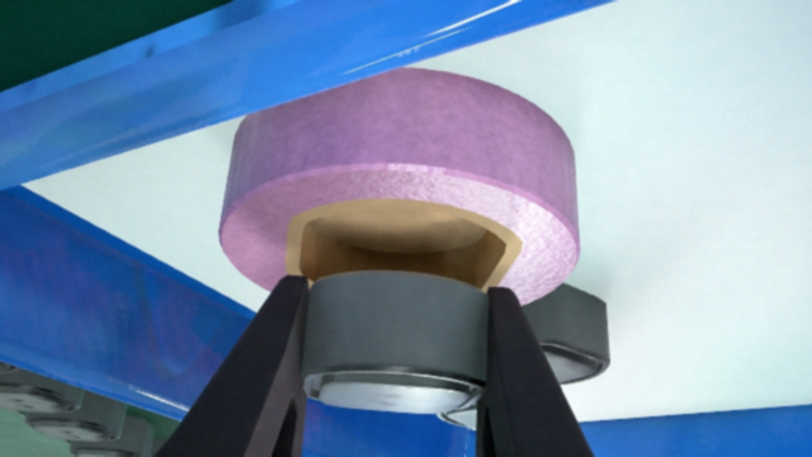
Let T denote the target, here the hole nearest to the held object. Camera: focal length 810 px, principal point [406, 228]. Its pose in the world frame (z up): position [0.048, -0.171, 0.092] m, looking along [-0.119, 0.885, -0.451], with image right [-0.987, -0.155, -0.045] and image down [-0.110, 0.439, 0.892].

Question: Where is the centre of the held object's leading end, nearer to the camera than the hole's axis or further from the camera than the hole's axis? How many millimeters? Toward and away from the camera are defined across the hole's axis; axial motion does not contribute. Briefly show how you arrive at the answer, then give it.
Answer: Leading end at [397, 299], hole at [398, 260]
Gap along the axis ≈ 4.7 mm
Pushed straight in, it lands at [398, 268]
Its miss has a component of 8.1 px further from the camera
Scale that way ≈ 2.95 px/mm
Offset = 8.1 / 2.95 = 2.7 mm
Answer: Further, 2.7 mm
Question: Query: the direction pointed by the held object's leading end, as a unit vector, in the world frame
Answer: [0.00, -0.08, -1.00]
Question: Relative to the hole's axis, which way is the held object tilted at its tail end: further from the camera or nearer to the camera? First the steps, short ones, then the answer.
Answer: If it were straight, the held object would be seen about 68° from end-on
It's seen about 73° from end-on
Its tail end leans 73 - 68 = 5° further from the camera, so its leading end points nearer to the camera
Answer: Further
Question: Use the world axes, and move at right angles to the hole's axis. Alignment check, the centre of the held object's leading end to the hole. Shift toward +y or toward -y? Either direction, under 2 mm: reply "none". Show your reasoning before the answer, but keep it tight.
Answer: Move to the right ≈ -0.1 mm, along [-0.99, -0.13, 0.00]
Move further from the camera ≈ -2.7 mm, along [-0.13, 0.99, 0.00]
y: -0.1 × -0.13 + -2.7 × 0.99 = -2.7 mm
Answer: -y
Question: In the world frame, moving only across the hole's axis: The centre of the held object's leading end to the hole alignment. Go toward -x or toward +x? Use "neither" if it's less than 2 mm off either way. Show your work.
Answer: Move to the right ≈ -0.1 mm, along [-0.99, -0.13, 0.00]
Move further from the camera ≈ -2.7 mm, along [-0.13, 0.99, 0.00]
x: -0.1 × -0.99 + -2.7 × -0.13 = 0.5 mm
Answer: neither
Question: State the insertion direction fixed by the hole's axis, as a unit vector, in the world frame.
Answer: [0.00, 0.00, -1.00]
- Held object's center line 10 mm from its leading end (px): [393, 371]
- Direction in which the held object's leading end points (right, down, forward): [0.05, -0.93, 0.38]
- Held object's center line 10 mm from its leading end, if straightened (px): [393, 370]
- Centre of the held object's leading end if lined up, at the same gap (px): [396, 292]
